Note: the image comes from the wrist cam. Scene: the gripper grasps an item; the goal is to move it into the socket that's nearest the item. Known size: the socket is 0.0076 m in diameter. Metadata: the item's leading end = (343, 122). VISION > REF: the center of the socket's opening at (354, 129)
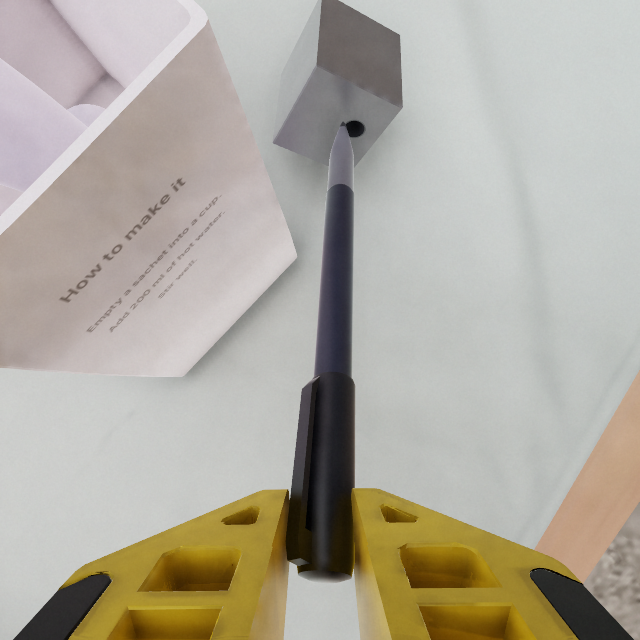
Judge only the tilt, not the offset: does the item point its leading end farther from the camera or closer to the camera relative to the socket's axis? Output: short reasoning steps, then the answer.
Leading end at (343, 122)
50 mm back along its center line: (338, 213)
If it were straight, that would be at (338, 235)
The difference has a component of 19.4 px closer to the camera
At about 2.05 px/mm, that's 19.4 / 2.05 = 9.5 mm
Its back end leans asin(9.5 / 50) = 11° that way, so its leading end points farther from the camera
Answer: farther
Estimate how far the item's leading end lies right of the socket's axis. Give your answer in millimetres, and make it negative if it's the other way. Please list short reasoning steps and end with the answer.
Leading end at (343, 122), socket at (354, 129)
Gap along the axis ≈ 2.9 mm
Pushed straight in, it lands at (343, 116)
Its miss has a component of 11.1 px left
Scale that way ≈ 2.72 px/mm
Offset = 11.1 / 2.72 = 4.1 mm
Answer: -4.1
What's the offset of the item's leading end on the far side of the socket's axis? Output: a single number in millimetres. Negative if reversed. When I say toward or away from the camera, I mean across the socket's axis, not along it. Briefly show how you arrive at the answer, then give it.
Leading end at (343, 122), socket at (354, 129)
Gap along the axis ≈ 2.9 mm
Pushed straight in, it lands at (343, 116)
Its miss has a component of 12.4 px closer to the camera
Scale that way ≈ 2.21 px/mm
Offset = 12.4 / 2.21 = 5.6 mm
Answer: -5.6
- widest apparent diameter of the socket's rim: 21 px
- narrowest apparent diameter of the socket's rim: 16 px
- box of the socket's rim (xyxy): [343, 120, 364, 137]
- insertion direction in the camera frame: [0.05, -0.89, 0.45]
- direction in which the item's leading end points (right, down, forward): [0.05, -0.79, 0.61]
